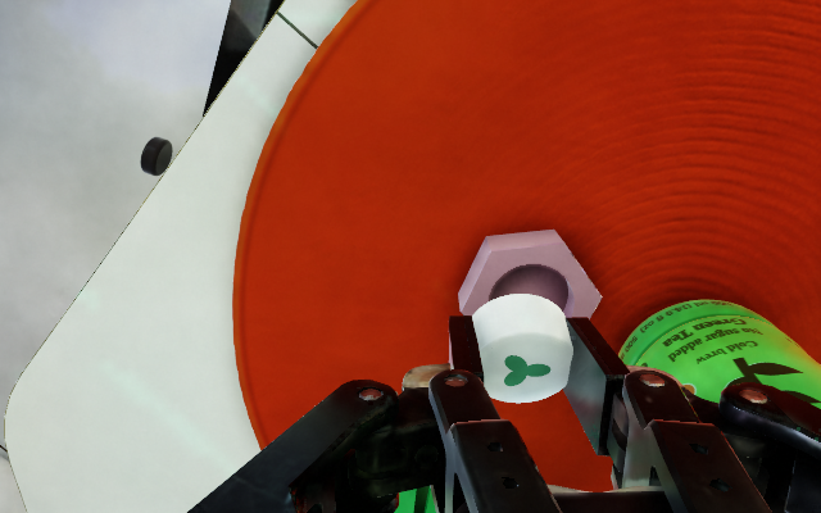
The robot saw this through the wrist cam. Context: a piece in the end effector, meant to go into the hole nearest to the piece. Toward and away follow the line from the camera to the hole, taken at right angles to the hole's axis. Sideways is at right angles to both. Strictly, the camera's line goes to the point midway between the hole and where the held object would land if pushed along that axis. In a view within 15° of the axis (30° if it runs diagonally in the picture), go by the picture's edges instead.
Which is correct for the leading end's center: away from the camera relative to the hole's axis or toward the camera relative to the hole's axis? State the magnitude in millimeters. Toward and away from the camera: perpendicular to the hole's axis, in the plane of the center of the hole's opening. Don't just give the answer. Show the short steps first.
Leading end at (515, 329), hole at (530, 304)
Gap along the axis ≈ 39.5 mm
Pushed straight in, it lands at (500, 283)
Its miss has a component of 29.8 px toward the camera
Scale that way ≈ 2.49 px/mm
Offset = 29.8 / 2.49 = 12.0 mm
So: toward, 12.0 mm
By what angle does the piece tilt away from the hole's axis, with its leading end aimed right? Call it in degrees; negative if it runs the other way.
6
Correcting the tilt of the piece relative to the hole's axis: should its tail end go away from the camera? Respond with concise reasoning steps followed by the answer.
If it were straight, the piece would be seen about 27° from end-on
It's seen about 45° from end-on
Its tail end leans 45 - 27 = 18° away from the camera, so its leading end points toward the camera
So: no
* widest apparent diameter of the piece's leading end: 101 px
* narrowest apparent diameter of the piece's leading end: 71 px
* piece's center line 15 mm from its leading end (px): (523, 367)
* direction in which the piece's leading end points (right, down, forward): [0.01, -0.60, 0.80]
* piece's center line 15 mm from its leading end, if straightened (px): (523, 353)
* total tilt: 19 degrees
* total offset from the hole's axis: 14.2 mm
